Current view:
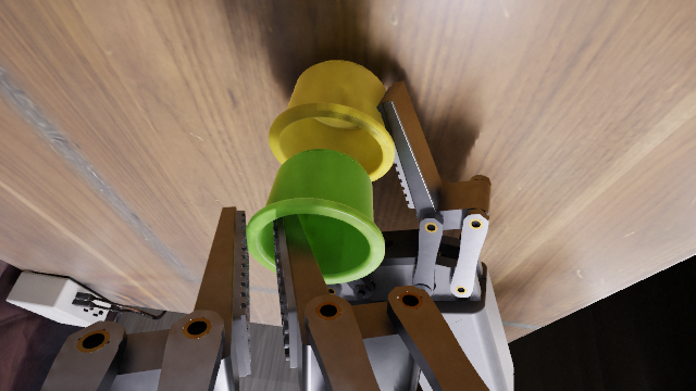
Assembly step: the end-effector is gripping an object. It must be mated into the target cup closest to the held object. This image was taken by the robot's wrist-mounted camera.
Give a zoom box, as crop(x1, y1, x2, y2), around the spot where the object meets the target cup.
crop(230, 60, 480, 310)
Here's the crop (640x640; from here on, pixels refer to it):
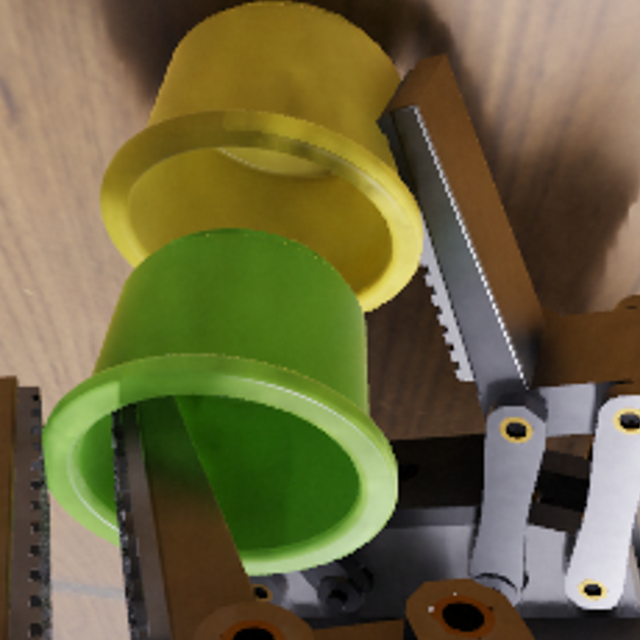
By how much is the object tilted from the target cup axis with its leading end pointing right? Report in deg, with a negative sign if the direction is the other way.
-1.2
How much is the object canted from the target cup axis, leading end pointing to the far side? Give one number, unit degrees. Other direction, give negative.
11.4
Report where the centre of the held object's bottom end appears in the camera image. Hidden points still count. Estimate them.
(244,310)
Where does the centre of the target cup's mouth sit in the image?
(258,239)
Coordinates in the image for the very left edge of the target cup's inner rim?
(124,214)
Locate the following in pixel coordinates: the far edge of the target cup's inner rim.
(245,308)
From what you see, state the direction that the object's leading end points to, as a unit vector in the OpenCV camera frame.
[0.07, -0.75, 0.66]
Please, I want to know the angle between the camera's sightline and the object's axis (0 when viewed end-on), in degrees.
47.1
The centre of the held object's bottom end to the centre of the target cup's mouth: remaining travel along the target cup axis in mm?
14 mm
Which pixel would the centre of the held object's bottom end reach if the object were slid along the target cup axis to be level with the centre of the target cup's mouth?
(256,240)
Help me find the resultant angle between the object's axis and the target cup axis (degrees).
11.5
